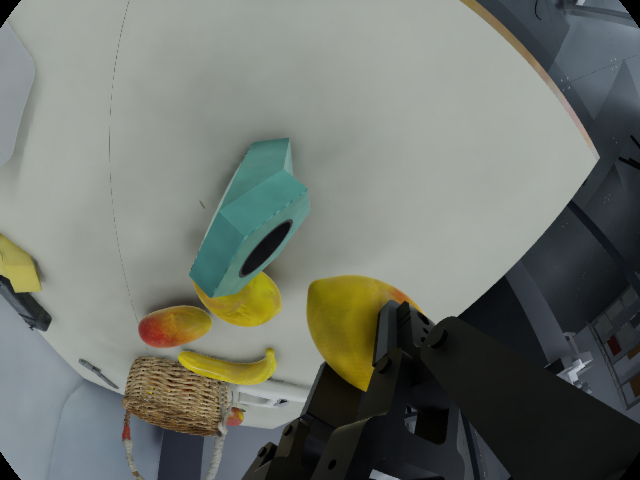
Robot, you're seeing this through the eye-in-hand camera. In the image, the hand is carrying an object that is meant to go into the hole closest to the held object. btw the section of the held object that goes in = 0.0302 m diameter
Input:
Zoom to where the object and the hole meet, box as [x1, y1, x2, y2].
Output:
[180, 170, 420, 410]
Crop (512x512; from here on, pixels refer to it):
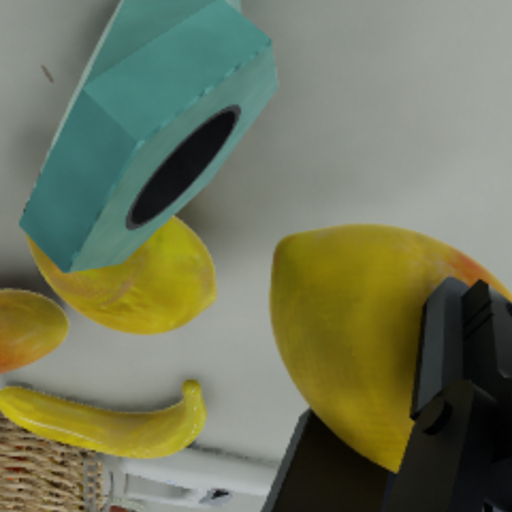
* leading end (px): (279, 241)
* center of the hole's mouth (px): (184, 168)
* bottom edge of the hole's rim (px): (134, 224)
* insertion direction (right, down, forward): [-0.75, -0.65, 0.10]
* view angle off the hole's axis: 77°
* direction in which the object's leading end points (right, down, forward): [-0.75, -0.62, 0.24]
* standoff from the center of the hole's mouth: 28 mm
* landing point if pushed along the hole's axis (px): (190, 161)
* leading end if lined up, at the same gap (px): (273, 248)
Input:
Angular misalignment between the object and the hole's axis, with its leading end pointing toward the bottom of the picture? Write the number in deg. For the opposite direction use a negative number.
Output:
0
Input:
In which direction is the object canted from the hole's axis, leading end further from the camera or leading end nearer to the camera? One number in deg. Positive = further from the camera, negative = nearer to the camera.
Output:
+9
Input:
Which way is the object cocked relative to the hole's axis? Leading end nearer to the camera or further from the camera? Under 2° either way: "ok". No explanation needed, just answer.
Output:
further
